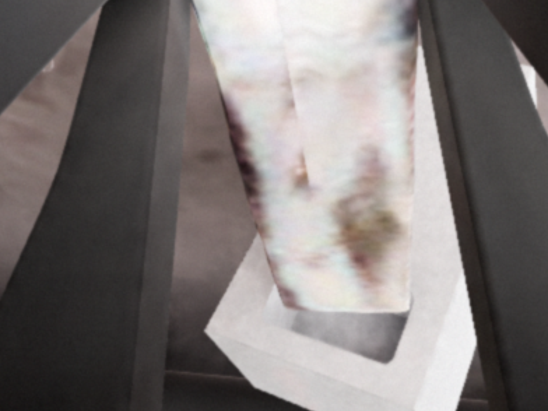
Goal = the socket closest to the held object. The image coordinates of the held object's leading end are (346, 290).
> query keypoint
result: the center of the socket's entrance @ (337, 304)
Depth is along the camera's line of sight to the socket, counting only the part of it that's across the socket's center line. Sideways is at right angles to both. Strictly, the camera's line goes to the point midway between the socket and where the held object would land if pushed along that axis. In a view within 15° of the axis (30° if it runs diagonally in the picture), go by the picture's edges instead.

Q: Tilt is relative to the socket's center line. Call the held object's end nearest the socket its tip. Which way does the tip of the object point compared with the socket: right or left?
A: Left
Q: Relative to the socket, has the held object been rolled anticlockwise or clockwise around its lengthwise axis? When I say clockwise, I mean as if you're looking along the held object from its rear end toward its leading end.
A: anticlockwise
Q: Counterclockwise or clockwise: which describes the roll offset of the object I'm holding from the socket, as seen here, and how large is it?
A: Counterclockwise, 19°.
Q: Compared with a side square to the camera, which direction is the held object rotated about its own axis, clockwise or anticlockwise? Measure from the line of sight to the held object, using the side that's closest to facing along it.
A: clockwise
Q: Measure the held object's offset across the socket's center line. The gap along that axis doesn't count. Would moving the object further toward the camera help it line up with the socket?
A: No
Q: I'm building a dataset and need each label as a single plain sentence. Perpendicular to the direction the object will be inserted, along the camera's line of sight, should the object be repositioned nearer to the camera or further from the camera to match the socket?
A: It should be repositioned further from the camera.
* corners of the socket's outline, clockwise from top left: (291, 250), (418, 291), (389, 368), (257, 319)
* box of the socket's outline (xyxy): [257, 250, 418, 368]
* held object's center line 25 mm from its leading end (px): (334, 209)
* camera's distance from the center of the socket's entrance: 14.7 cm
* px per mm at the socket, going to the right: 5.5
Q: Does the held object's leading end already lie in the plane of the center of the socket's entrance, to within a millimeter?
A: no
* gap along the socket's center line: 9.8 mm
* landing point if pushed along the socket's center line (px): (358, 313)
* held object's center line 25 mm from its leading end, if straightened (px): (311, 219)
